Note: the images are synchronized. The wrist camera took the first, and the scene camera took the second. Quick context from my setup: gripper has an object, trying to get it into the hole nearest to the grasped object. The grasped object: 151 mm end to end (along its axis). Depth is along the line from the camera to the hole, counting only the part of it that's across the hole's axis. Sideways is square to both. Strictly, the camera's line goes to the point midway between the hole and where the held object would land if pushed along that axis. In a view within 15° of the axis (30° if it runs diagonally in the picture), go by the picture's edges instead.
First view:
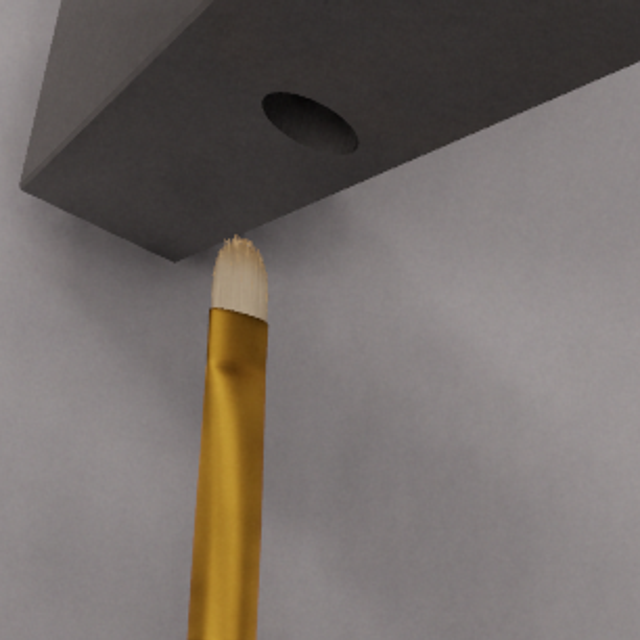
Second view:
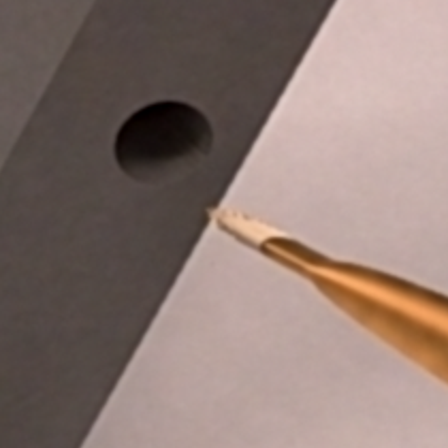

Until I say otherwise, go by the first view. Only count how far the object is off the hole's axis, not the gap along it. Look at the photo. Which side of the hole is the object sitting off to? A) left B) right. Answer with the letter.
A
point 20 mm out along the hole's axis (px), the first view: x=259, y=318
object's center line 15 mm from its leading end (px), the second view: x=342, y=281
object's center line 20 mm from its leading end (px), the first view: x=233, y=430
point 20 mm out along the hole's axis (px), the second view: x=292, y=261
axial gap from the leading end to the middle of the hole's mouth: 13.1 mm
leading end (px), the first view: x=244, y=236
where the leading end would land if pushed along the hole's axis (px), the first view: x=278, y=105
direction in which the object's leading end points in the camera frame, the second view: [-0.72, -0.40, 0.56]
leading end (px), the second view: x=214, y=212
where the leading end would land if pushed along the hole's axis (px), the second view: x=131, y=135

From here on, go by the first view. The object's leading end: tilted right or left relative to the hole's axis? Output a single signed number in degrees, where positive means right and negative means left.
-11.8

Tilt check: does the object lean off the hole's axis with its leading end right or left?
left
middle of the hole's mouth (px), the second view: x=163, y=142

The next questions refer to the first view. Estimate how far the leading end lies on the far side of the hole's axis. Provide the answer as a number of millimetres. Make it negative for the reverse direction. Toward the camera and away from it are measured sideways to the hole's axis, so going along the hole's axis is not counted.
-1.7

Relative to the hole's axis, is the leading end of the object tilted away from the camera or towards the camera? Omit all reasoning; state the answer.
away
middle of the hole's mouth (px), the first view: x=311, y=125
